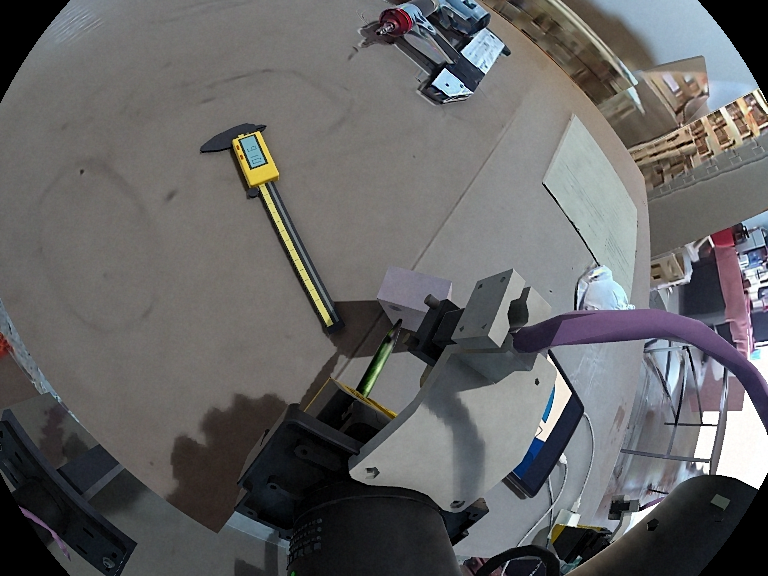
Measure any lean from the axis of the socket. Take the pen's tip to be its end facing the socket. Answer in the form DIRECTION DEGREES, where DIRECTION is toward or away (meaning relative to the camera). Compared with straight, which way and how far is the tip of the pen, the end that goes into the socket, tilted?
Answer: away 9

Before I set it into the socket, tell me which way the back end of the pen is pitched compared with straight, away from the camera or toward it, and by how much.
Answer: Toward the camera by 9°

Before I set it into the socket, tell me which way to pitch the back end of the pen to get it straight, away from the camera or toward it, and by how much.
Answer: Away from the camera by 9°

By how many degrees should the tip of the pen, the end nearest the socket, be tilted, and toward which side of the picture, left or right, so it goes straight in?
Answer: 7° to the left

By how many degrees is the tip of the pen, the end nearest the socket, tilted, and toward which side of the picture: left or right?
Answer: 7° to the right

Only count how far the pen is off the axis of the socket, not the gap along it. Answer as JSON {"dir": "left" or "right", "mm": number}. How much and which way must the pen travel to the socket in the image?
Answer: {"dir": "left", "mm": 7.3}

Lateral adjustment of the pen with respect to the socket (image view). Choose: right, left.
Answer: Left

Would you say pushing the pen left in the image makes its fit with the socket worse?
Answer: No
